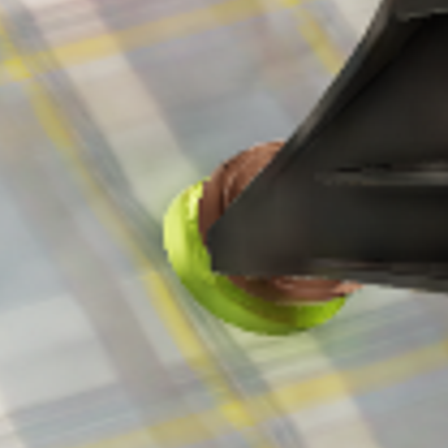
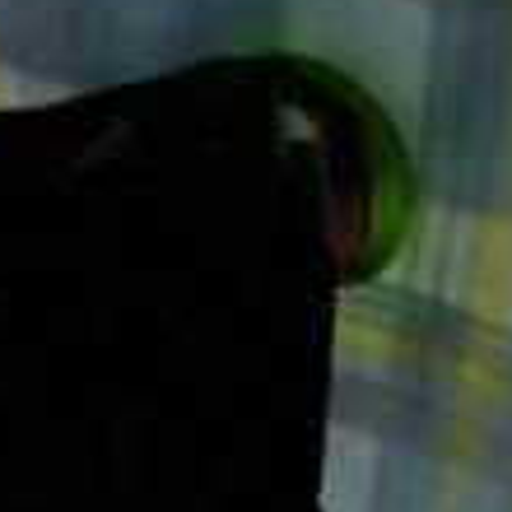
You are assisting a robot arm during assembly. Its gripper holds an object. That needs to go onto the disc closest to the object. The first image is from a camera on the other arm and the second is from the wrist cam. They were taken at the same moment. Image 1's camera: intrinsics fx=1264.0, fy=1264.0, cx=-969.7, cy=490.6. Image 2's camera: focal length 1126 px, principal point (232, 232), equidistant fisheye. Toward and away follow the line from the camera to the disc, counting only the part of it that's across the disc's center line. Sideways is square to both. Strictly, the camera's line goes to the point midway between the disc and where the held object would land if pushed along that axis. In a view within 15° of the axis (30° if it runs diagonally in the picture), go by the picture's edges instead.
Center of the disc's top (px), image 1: (266, 246)
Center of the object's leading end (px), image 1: (281, 227)
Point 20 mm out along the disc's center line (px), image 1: (342, 205)
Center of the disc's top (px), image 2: (277, 184)
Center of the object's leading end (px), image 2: (251, 184)
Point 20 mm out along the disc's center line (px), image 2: (220, 236)
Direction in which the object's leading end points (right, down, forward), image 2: [0.36, -0.49, 0.80]
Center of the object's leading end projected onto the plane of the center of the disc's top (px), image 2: (264, 173)
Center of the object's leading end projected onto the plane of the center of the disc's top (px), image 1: (265, 236)
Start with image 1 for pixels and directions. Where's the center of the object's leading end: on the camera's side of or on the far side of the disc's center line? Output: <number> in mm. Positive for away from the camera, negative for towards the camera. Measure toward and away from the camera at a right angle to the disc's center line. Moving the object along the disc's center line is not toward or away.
1.9
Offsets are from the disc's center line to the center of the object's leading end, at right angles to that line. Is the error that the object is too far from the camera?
Yes
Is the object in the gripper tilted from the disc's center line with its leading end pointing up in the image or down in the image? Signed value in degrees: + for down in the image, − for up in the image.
-8
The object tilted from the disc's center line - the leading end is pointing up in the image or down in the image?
Up
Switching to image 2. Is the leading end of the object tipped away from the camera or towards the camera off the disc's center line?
Away
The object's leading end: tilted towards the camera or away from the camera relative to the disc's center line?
Away
